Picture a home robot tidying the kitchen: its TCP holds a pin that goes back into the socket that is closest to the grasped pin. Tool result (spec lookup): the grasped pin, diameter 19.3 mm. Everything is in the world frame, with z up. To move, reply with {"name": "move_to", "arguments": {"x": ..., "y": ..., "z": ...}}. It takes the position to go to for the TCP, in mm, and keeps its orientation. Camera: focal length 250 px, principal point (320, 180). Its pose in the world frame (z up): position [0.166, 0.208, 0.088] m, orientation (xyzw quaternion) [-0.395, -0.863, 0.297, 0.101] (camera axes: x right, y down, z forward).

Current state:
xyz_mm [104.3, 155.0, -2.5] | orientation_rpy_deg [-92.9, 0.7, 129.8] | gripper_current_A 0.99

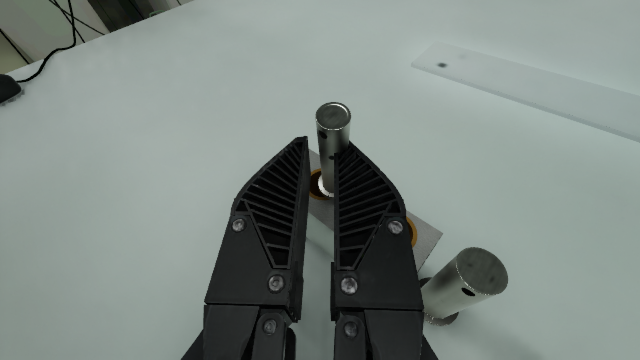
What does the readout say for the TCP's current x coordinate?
104.3
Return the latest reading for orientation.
[-92.9, 0.7, 129.8]
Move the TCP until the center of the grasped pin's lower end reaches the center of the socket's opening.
{"name": "move_to", "arguments": {"x": 105.6, "y": 147.8, "z": -6.1}}
